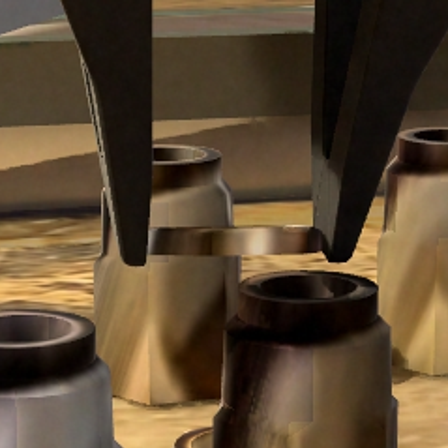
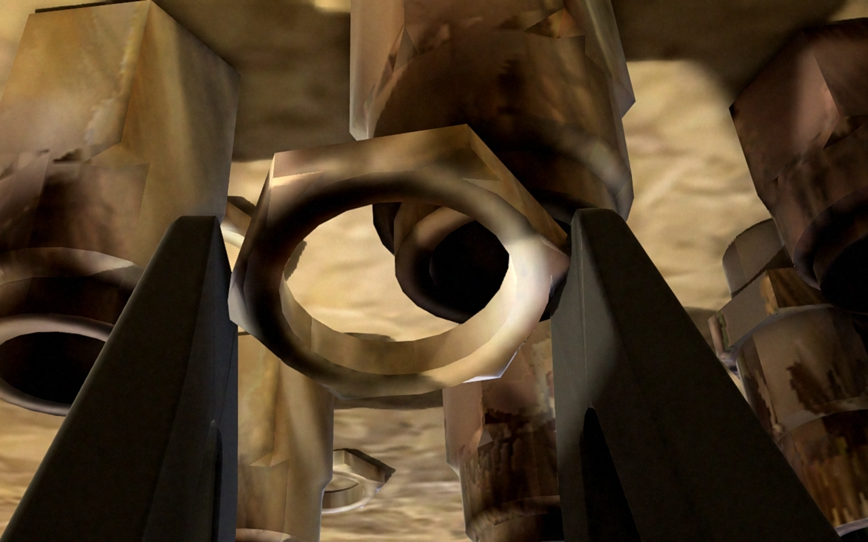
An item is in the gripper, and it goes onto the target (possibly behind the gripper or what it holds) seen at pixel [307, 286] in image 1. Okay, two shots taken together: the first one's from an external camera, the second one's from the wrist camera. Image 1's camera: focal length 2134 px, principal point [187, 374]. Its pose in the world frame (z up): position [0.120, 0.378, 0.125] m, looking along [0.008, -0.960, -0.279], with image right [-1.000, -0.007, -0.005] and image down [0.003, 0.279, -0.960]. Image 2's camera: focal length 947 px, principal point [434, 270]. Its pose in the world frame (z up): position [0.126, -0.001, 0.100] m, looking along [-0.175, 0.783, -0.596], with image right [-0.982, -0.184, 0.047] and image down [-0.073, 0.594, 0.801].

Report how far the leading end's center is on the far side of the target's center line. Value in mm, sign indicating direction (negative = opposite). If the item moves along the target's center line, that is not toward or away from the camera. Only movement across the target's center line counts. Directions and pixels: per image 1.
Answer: 4.0

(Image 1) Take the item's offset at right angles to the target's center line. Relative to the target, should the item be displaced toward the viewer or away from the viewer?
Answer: Toward the viewer

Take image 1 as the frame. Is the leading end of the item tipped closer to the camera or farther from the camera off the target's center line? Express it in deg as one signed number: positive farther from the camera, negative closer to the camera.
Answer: -12

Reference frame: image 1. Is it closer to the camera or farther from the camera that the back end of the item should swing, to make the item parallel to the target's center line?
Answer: Closer

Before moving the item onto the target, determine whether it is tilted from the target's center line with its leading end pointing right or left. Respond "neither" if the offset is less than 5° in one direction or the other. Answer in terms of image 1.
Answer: neither

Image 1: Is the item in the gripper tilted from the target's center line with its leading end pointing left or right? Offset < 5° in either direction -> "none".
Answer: none
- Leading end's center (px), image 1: [232, 253]
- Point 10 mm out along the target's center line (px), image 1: [308, 221]
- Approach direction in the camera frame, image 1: [0.00, 0.96, 0.28]
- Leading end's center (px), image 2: [396, 262]
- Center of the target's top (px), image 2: [508, 264]
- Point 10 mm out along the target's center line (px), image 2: [519, 357]
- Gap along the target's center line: 4.1 mm
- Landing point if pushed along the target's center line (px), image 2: [395, 224]
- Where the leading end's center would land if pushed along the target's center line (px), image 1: [232, 279]

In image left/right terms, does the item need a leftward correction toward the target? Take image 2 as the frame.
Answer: No

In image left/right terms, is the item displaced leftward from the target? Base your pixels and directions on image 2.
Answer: Yes
